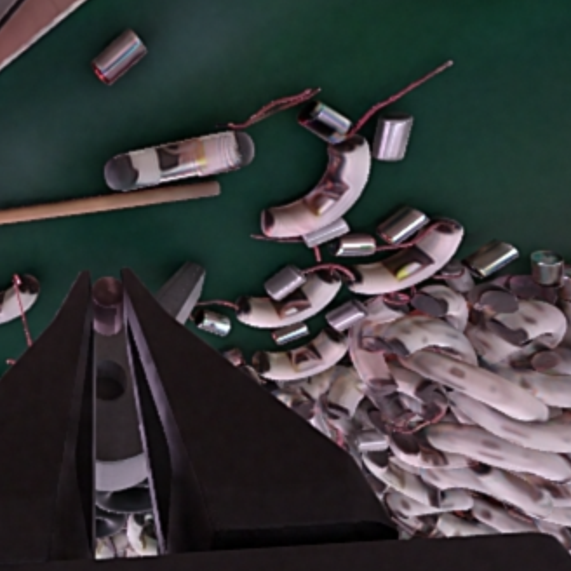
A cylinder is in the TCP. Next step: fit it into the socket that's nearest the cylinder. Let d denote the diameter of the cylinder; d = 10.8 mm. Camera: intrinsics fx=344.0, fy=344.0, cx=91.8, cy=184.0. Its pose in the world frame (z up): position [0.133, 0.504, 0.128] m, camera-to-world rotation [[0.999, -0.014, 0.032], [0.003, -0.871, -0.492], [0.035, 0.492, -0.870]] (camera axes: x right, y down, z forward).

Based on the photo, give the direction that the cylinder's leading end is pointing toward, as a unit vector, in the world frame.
[0.01, -0.98, -0.18]

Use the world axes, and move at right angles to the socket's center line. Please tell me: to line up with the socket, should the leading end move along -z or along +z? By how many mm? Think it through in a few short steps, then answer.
Move right ≈ 0.6 mm, along [0.99, 0.00, 0.11]
Move to the far side ≈ -5.1 mm, along [0.11, 0.00, -0.99]
z: 0.6 × 0.11 + -5.1 × -0.99 = 5.1 mm
So: 5.1 mm +z

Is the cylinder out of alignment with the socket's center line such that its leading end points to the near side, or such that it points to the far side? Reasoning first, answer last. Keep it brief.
Leading end at (107, 320)
10 mm back along its center line: (108, 305)
If it were straight, that would be at (108, 300)
The difference has a component of 4.2 px to the near side
At about 2.36 px/mm, that's 4.2 / 2.36 = 1.8 mm
Its tail end leans asin(1.8 / 10) = 10° that way, so its leading end points to the far side
So: Far side

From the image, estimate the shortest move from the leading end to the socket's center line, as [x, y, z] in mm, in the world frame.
[0.0, 0.0, 5.2]

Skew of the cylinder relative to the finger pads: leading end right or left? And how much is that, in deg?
3 deg left

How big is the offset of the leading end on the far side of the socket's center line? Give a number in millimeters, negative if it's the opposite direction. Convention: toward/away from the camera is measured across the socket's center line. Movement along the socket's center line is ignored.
5.1

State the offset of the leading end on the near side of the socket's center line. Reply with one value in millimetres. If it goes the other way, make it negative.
-5.1

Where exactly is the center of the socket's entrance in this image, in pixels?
(106, 379)

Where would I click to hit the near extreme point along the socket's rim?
(105, 400)

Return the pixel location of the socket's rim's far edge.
(107, 359)

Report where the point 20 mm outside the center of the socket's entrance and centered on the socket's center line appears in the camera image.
(108, 345)

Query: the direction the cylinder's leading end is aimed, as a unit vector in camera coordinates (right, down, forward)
[0.00, 0.77, 0.64]

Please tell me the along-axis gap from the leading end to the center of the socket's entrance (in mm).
26.2

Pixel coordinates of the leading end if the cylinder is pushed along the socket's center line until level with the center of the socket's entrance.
(105, 366)

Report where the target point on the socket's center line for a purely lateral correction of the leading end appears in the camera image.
(108, 333)
